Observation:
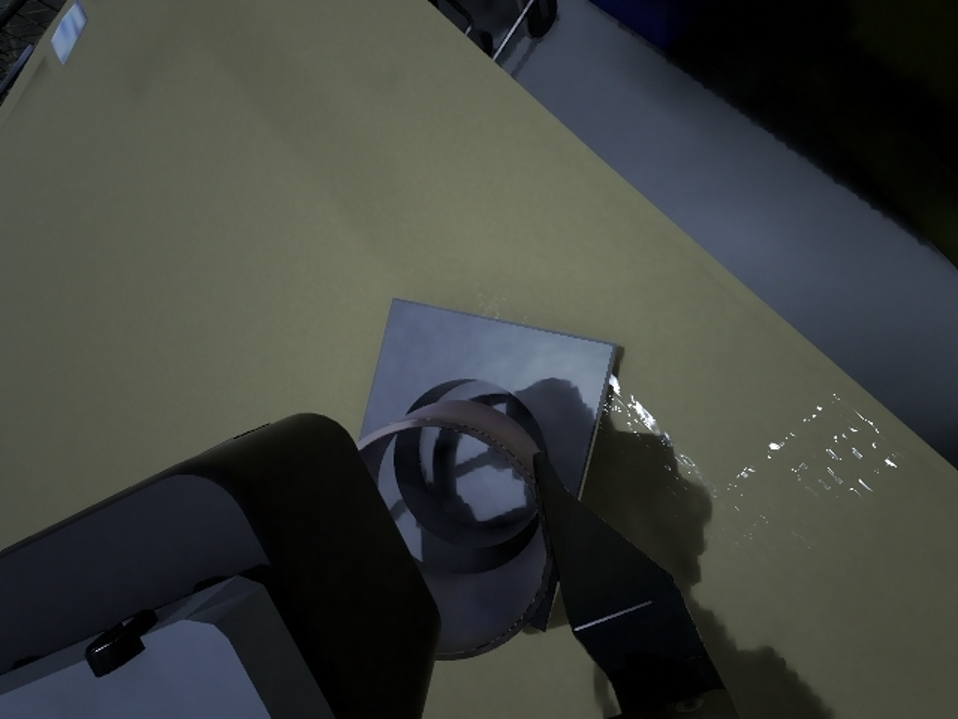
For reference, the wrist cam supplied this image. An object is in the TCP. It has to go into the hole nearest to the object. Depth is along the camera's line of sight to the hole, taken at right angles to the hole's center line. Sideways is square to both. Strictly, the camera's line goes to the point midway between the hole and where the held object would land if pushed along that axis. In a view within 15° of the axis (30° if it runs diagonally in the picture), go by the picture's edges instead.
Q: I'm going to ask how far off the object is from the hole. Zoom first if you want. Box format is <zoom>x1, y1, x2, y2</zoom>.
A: <zoom>280, 300, 640, 660</zoom>
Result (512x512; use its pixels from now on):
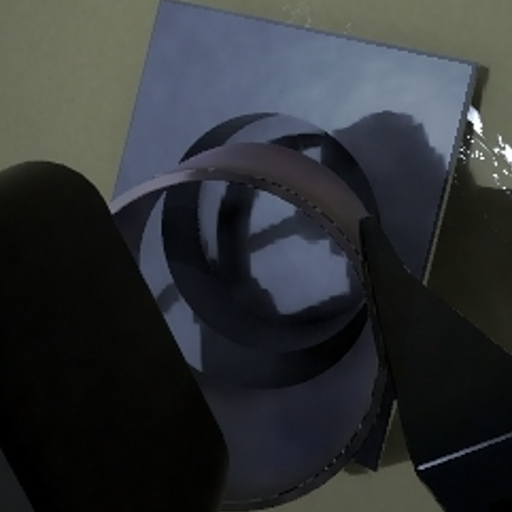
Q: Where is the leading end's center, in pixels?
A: [254, 270]
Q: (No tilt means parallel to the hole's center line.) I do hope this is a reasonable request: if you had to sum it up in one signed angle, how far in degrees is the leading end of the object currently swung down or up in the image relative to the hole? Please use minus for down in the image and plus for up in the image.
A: +10°
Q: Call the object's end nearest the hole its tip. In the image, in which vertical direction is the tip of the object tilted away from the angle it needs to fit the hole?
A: Up
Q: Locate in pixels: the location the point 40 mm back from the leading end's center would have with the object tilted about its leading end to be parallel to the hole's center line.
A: [195, 307]
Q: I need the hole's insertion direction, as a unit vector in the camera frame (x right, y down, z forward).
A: [0.33, 0.07, 0.94]
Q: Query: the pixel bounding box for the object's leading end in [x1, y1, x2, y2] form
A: [132, 142, 384, 397]
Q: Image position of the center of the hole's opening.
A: [264, 230]
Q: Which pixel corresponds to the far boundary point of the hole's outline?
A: [173, 280]
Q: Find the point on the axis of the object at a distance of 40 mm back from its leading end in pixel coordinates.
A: [221, 326]
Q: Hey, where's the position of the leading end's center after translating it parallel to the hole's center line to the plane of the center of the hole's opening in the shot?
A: [273, 258]
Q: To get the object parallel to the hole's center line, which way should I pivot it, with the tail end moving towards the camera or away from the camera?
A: away
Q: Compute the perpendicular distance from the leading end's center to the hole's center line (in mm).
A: 10.1 mm
